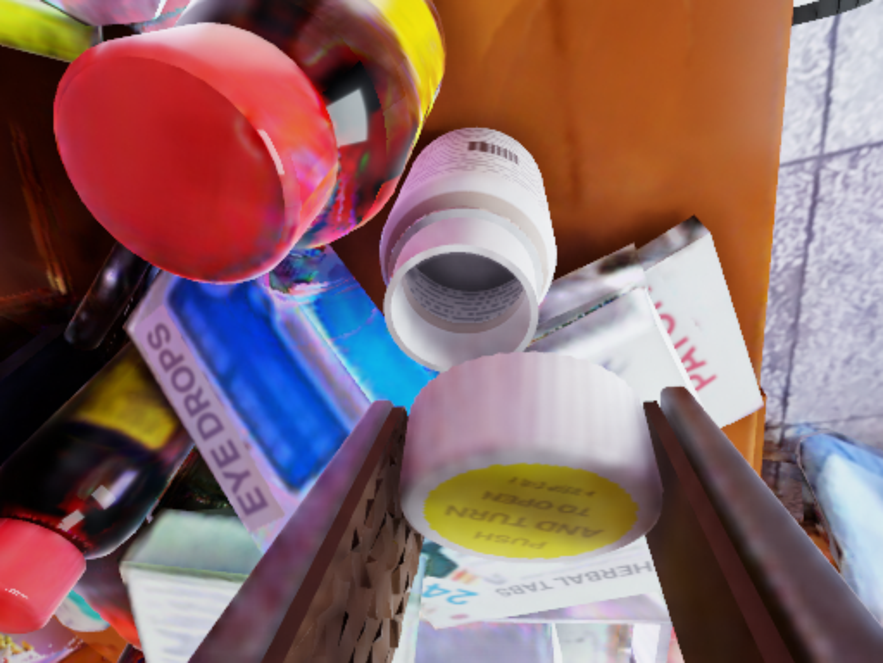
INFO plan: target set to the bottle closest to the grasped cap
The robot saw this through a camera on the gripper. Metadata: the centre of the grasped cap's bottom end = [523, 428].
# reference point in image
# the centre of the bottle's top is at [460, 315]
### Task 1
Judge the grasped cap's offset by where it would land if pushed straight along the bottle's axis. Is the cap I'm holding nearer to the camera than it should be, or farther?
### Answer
It's farther than it should be.
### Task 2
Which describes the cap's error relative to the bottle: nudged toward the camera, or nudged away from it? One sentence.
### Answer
It's nudged away from the camera.
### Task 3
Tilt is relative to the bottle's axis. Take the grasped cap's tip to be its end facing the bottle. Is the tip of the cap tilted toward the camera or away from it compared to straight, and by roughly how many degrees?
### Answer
Toward the camera, 11°
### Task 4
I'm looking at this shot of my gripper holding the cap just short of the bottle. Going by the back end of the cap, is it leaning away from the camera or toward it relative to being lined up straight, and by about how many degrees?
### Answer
Away from the camera, 11°
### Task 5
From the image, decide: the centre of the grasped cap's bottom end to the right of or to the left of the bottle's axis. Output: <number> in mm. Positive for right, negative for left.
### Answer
+12
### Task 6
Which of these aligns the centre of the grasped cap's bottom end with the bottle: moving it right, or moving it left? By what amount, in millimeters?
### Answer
Left, 12 mm
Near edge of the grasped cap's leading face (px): [532, 351]
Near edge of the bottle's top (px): [459, 243]
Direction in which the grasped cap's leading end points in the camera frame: [0.07, -0.71, 0.70]
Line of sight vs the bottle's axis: 33 deg
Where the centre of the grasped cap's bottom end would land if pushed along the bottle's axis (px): [518, 338]
